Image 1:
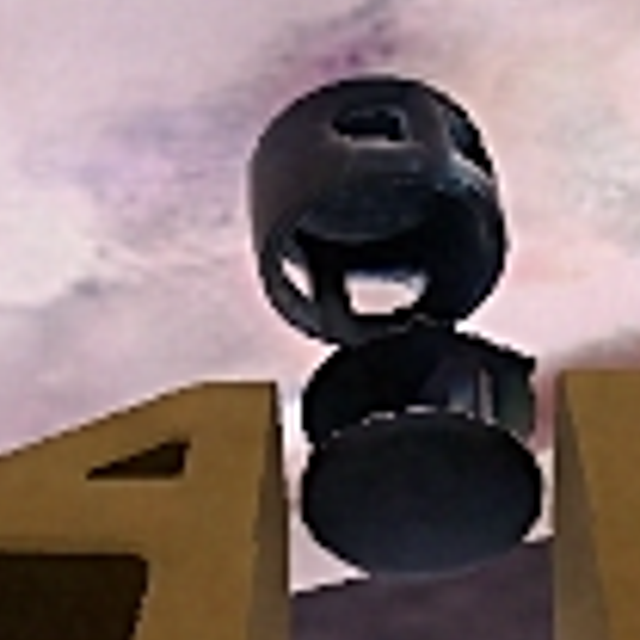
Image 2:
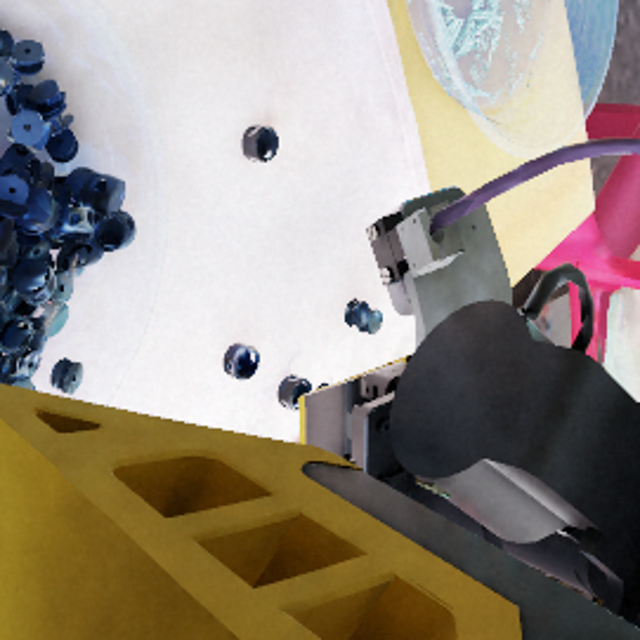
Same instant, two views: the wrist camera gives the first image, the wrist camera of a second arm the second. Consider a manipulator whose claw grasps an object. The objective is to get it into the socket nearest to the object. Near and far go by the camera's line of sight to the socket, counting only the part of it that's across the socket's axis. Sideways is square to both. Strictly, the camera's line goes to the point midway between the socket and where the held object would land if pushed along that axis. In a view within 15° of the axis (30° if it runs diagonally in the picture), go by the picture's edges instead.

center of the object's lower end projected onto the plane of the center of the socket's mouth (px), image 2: (301, 389)
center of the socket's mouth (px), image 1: (386, 266)
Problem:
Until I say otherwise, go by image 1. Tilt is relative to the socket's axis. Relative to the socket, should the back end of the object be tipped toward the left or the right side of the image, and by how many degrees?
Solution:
Toward the right side, 8 degrees
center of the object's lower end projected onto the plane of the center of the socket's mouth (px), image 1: (380, 228)
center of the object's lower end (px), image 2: (321, 396)
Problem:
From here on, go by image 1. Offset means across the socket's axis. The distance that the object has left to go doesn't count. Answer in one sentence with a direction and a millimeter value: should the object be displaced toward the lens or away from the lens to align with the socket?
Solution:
It should be displaced 3.3 mm away from the lens.
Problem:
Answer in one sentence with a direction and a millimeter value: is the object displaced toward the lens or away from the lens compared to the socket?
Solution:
It is displaced 3.3 mm toward the lens.
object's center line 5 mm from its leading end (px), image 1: (420, 473)
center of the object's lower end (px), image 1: (418, 406)
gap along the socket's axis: 15.3 mm
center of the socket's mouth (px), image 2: (301, 395)
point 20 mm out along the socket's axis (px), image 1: (438, 505)
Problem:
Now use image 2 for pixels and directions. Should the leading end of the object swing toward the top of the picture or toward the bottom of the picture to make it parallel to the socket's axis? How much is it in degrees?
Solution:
down, 4 degrees
